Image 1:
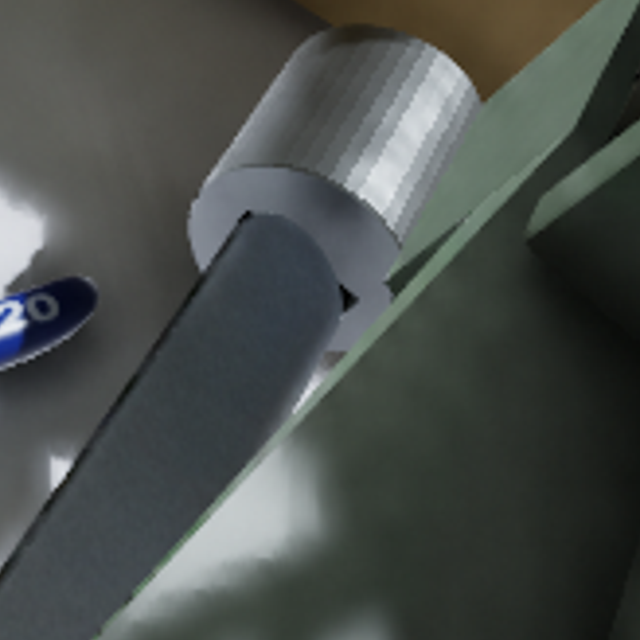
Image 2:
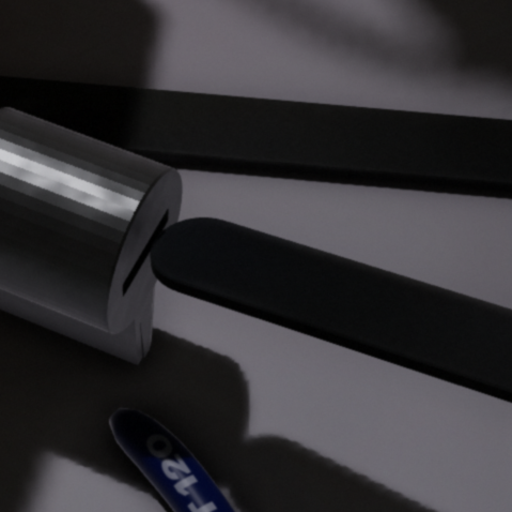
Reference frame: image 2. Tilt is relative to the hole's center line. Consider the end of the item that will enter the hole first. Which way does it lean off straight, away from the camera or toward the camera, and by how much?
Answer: Away from the camera, 9°
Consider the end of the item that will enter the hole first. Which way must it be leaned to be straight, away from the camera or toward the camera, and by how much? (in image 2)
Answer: Toward the camera, 9°
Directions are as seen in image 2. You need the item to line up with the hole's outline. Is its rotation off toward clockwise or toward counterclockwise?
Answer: It's off toward clockwise.
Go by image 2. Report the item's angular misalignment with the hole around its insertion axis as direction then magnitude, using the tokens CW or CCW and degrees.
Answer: CW 10
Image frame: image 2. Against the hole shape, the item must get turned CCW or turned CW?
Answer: CCW
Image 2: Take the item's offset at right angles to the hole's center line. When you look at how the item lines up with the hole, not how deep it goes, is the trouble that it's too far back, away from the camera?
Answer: No
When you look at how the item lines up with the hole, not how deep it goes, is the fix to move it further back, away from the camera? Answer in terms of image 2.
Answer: Yes
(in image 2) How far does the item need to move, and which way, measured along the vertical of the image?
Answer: 3.1 mm toward the bottom
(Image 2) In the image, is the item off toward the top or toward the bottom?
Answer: Top
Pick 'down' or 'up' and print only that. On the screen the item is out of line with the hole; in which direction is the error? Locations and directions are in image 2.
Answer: up
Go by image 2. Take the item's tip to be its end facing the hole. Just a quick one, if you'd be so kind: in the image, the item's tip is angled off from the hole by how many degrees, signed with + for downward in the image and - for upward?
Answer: +3°
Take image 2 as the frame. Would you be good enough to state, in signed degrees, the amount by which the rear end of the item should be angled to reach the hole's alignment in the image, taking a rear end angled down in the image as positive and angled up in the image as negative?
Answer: +3°
